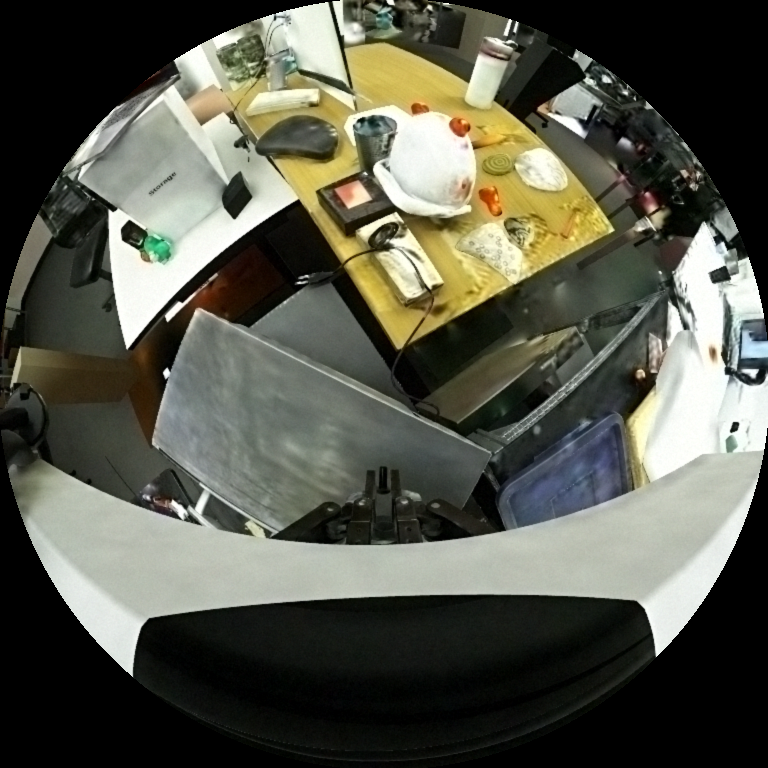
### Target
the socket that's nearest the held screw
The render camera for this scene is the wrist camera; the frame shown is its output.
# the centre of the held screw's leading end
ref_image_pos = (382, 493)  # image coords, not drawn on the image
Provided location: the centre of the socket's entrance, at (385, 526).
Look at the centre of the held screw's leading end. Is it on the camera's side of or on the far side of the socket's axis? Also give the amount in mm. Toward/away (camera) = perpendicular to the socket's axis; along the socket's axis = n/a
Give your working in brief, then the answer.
Leading end at (382, 493), socket at (385, 526)
Gap along the axis ≈ 34.4 mm
Pushed straight in, it lands at (382, 531)
Its miss has a component of 5.6 px towards the camera
Scale that way ≈ 0.59 px/mm
Offset = 5.6 / 0.59 = 9.5 mm
Final answer: 9.5 mm to the camera's side

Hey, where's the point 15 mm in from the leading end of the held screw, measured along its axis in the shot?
(383, 475)

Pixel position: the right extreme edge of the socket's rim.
(394, 526)

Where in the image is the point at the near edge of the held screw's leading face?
(382, 495)

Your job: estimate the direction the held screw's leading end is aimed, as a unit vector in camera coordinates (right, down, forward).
[-0.02, 0.99, -0.12]

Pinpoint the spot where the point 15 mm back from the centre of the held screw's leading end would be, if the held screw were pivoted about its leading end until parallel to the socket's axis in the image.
(383, 475)

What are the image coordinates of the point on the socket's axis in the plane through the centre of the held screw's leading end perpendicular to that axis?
(385, 489)

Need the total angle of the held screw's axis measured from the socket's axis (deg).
6
